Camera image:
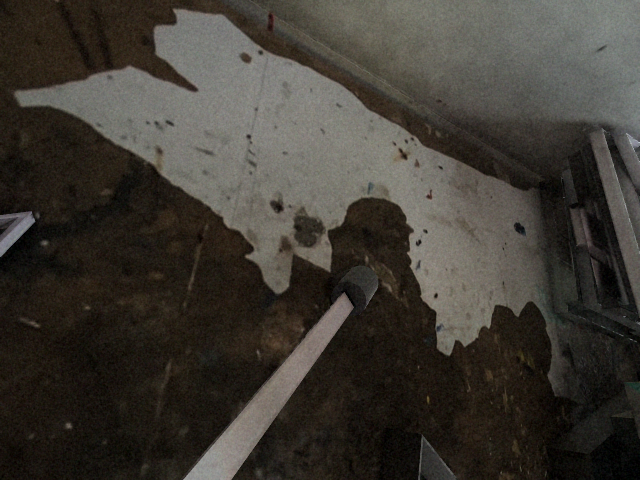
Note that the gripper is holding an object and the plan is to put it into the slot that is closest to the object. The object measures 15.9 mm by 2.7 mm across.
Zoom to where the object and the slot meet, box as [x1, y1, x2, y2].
[310, 260, 410, 360]
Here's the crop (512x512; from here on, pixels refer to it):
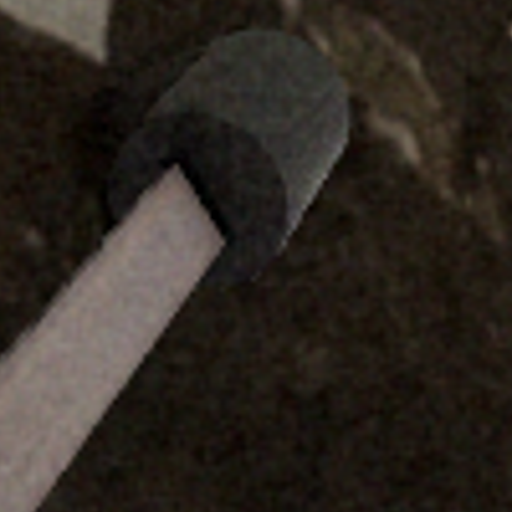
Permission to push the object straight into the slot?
No. Twist the object 2 degrees clockwise, as seen from its back end. Then push it straight in.
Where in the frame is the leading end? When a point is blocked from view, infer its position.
[194, 206]
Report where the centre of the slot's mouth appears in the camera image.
[197, 200]
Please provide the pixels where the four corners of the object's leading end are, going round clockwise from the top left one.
[163, 169], [176, 163], [225, 243], [212, 249]
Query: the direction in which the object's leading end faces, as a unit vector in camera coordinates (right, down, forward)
[0.36, -0.22, 0.90]
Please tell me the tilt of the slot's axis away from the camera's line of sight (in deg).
27
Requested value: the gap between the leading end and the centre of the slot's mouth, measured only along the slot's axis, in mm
2
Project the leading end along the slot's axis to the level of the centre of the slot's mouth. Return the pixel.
[198, 201]
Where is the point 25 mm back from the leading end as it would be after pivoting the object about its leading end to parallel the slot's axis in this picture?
[150, 265]
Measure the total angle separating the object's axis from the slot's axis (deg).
1
